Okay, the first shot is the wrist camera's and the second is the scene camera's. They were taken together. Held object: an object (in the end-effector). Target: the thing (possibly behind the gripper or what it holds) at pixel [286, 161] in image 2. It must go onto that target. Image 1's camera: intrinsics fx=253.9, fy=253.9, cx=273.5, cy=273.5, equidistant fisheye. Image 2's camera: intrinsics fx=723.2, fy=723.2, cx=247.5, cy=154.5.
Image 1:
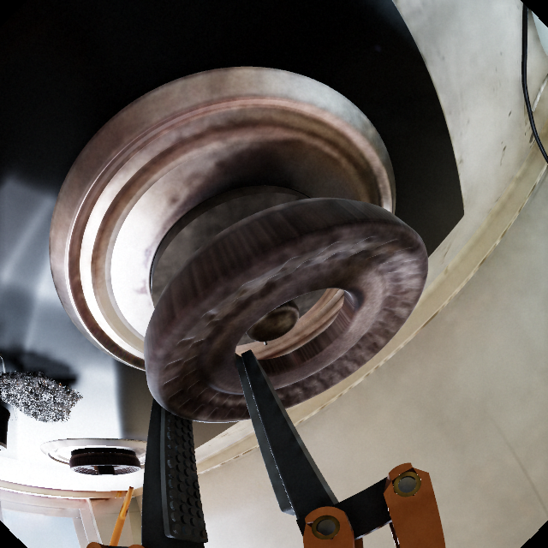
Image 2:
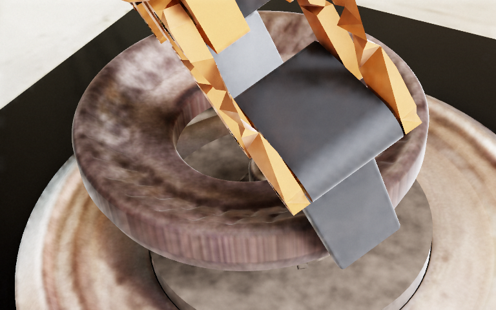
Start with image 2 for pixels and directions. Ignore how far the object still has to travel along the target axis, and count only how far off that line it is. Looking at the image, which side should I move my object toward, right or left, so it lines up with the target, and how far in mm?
Right, 12.5 mm

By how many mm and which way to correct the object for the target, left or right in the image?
12.5 mm right

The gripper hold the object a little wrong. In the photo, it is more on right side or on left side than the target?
Left side
